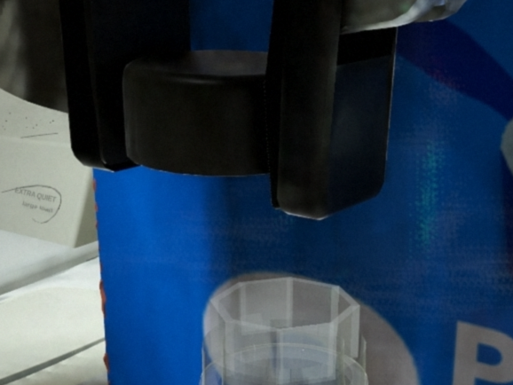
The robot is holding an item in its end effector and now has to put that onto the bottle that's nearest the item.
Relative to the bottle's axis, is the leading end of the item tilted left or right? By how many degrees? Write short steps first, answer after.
Leading end at [228, 151]
10 mm back along its center line: [226, 84]
If it were straight, that would be at [228, 85]
The difference has a component of 1.7 px left
At about 6.89 px/mm, that's 1.7 / 6.89 = 0.2 mm
Its upper end leans asin(0.2 / 10) = 1° that way, so its leading end points right
So: 1 deg right
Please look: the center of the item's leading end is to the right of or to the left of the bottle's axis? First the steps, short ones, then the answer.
Leading end at [228, 151], bottle at [285, 301]
Gap along the axis ≈ 25.6 mm
Pushed straight on, it lands at [230, 307]
Its miss has a component of 54.1 px left
Scale that way ≈ 6.15 px/mm
Offset = 54.1 / 6.15 = 8.8 mm
So: Left
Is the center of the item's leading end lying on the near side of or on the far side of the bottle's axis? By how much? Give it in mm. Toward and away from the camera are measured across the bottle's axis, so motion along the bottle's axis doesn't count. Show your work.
Leading end at [228, 151], bottle at [285, 301]
Gap along the axis ≈ 25.6 mm
Pushed straight on, it lands at [230, 307]
Its miss has a component of 5.7 px to the near side
Scale that way ≈ 2.35 px/mm
Offset = 5.7 / 2.35 = 2.4 mm
So: 2.4 mm to the near side
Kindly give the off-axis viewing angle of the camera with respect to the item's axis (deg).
77
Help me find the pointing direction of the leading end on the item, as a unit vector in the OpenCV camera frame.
[-0.03, 0.92, 0.38]
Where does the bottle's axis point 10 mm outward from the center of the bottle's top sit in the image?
[285, 244]
